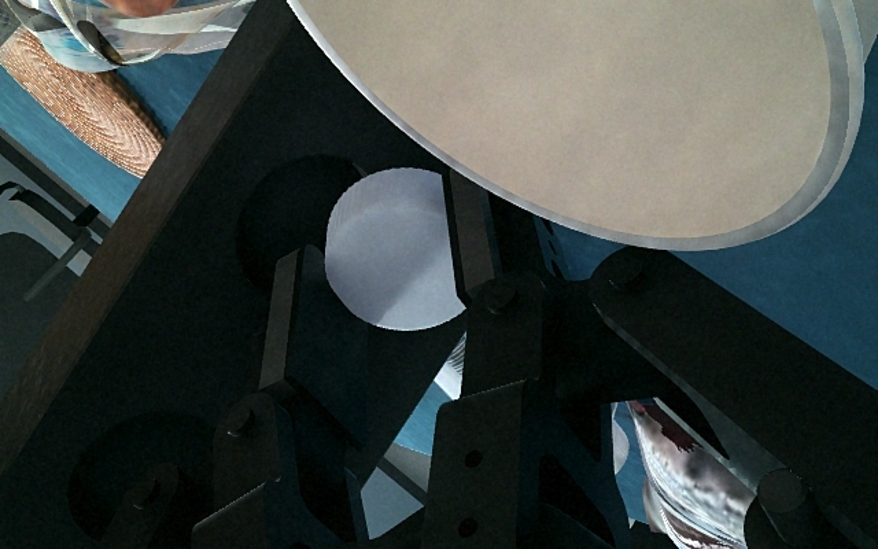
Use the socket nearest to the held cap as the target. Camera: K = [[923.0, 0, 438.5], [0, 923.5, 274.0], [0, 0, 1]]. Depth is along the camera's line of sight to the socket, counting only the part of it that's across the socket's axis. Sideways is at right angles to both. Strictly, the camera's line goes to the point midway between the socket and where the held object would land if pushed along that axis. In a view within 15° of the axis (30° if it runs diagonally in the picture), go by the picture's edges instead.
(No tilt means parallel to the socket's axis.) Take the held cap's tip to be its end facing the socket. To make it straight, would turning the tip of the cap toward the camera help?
Yes

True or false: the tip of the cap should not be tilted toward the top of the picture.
True

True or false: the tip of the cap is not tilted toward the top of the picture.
False

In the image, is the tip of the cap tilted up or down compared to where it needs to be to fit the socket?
up

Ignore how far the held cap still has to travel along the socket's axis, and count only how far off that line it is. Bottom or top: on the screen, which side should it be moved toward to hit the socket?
bottom

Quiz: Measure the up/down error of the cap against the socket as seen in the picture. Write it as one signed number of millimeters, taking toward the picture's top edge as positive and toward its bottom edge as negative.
+11.2 mm

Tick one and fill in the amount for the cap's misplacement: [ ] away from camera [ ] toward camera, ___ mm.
Away from camera, 7.0 mm
